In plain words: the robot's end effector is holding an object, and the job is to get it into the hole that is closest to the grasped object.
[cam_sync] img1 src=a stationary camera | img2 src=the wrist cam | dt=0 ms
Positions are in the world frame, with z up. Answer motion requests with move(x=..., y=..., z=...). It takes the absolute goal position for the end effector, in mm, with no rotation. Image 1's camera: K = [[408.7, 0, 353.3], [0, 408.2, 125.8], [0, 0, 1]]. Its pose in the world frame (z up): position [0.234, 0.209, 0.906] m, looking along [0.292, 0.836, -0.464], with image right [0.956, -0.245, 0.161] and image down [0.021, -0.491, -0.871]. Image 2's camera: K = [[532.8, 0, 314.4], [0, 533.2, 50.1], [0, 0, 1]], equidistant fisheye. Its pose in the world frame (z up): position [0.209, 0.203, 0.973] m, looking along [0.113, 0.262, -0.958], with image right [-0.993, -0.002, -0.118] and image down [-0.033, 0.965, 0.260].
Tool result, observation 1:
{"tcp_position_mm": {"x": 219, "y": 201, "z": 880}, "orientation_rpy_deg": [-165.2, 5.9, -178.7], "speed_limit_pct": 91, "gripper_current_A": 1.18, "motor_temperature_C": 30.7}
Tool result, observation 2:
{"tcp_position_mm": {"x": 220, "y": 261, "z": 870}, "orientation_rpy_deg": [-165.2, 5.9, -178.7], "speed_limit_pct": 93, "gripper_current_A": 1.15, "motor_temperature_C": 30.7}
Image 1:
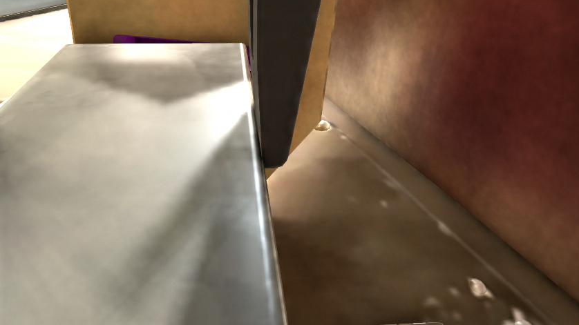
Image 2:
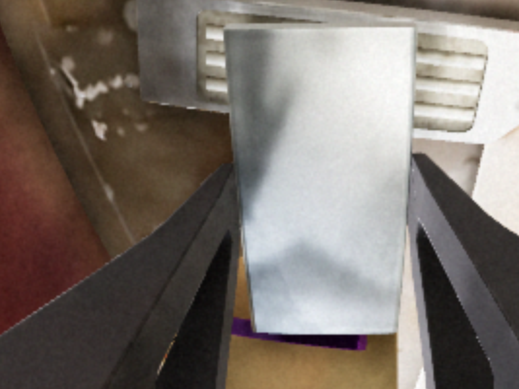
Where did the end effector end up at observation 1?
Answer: {"x": 219, "y": 201, "z": 880}
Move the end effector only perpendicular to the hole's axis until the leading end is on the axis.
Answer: move(x=230, y=261, z=868)
